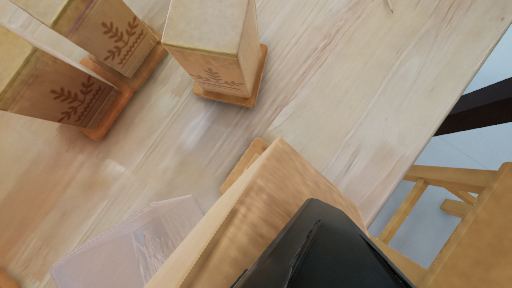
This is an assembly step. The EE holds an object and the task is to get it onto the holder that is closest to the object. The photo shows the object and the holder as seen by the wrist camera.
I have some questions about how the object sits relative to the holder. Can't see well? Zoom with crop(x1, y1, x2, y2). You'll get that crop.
crop(190, 58, 420, 288)
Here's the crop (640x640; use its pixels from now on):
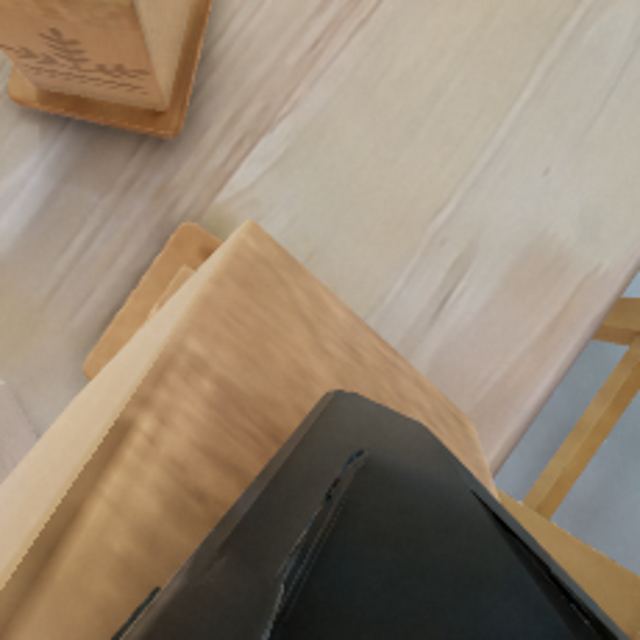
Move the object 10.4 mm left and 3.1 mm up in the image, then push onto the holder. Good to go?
No. Swing the object's rear end 10 degrees right and 19 degrees up in the image, pivoting on its leading end. Twist it 9 degrees counterclockwise, as seen from its rear end. Then make that move, and guide it straight on.
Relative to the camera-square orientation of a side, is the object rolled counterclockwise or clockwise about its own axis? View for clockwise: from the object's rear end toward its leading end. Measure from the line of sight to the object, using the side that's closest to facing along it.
clockwise
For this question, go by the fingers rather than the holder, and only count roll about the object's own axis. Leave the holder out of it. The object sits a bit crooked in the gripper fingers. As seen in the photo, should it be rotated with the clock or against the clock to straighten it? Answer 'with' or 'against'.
against
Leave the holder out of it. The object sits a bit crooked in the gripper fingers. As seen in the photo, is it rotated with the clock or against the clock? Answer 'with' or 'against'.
with
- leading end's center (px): (259, 411)
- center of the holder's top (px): (201, 364)
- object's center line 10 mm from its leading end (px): (249, 447)
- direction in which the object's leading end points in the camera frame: [0.23, -0.24, 0.94]
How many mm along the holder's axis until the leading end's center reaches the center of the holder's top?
Unclear when looking along the axis: about 36 to 51 mm. A side view would settle it.
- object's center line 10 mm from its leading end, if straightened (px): (262, 423)
